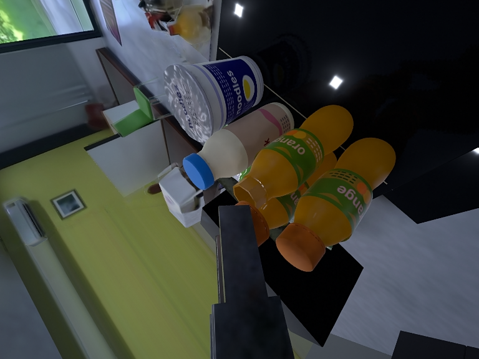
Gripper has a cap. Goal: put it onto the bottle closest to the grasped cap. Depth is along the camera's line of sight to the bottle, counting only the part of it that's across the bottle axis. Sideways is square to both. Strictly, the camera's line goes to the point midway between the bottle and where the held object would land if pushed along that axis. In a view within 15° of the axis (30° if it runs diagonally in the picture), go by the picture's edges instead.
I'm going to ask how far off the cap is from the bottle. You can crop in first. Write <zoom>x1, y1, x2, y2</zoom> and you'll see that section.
<zoom>190, 140, 320, 270</zoom>
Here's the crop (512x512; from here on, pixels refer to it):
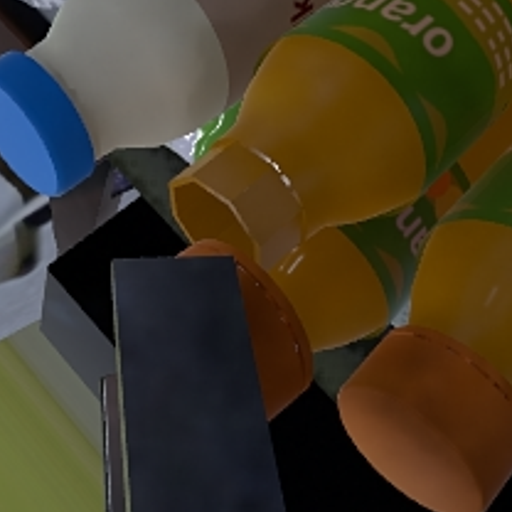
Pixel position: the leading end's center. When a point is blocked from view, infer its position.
(247, 316)
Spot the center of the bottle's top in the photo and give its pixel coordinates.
(213, 229)
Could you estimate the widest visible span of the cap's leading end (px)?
183 px
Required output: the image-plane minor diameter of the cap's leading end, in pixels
83 px
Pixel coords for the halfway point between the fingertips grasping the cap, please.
(158, 331)
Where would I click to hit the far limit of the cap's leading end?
(216, 337)
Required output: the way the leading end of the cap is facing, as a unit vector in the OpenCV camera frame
[0.74, -0.43, 0.51]
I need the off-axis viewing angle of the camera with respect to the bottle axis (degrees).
64°
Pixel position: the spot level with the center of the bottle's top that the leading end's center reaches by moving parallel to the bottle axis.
(285, 279)
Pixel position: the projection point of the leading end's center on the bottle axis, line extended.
(175, 261)
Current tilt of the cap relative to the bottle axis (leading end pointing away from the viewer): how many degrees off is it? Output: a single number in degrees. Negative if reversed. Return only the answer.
4
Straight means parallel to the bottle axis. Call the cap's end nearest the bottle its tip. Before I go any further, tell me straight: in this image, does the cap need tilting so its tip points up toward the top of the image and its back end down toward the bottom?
Yes
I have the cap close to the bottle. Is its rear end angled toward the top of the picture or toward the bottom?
Top
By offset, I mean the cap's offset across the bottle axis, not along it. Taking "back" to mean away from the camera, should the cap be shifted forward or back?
back
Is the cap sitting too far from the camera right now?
No
